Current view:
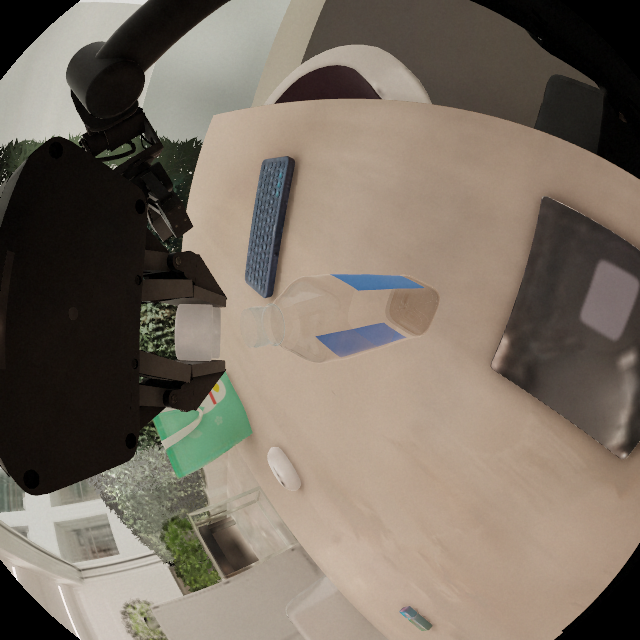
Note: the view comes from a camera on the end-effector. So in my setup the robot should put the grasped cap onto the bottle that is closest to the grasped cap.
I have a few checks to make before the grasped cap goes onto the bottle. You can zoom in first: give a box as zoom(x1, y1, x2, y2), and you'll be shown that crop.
zoom(120, 250, 280, 410)
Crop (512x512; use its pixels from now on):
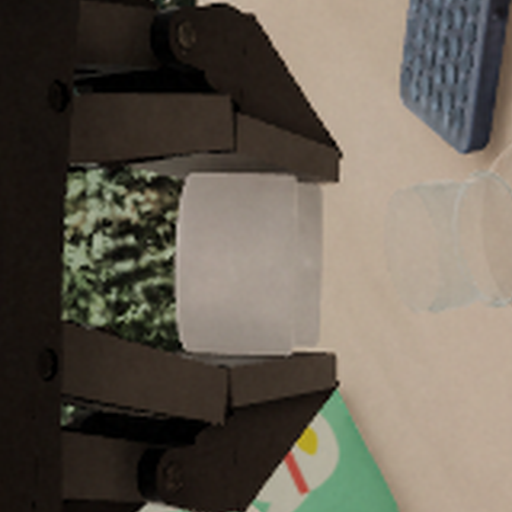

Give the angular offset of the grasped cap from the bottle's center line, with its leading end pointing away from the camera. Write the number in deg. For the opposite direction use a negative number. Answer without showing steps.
-16

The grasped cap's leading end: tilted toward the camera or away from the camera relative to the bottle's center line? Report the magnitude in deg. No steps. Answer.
16° toward

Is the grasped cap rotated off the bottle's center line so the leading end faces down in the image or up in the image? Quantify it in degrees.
10° down

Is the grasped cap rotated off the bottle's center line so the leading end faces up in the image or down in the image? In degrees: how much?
10° down

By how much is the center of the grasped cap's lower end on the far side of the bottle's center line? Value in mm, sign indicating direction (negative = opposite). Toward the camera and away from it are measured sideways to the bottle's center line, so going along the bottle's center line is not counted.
-8

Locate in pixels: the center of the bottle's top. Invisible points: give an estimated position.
[419, 249]

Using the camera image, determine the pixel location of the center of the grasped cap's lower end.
[318, 265]

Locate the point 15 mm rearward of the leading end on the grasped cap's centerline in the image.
[236, 263]

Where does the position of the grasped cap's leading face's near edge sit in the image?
[322, 260]

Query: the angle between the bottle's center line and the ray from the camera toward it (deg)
64

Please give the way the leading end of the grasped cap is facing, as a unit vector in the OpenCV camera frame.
[0.92, 0.04, 0.40]

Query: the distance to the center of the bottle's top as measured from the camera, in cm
17.8 cm

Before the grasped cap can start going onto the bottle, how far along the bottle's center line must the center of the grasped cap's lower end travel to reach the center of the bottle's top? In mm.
25 mm

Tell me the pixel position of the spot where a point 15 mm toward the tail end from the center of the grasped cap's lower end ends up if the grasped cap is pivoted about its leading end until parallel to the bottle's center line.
[239, 277]

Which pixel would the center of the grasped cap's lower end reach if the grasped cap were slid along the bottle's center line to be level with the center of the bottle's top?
[437, 248]

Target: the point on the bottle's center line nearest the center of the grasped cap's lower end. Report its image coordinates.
[304, 266]

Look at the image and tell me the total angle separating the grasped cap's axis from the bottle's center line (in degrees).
19
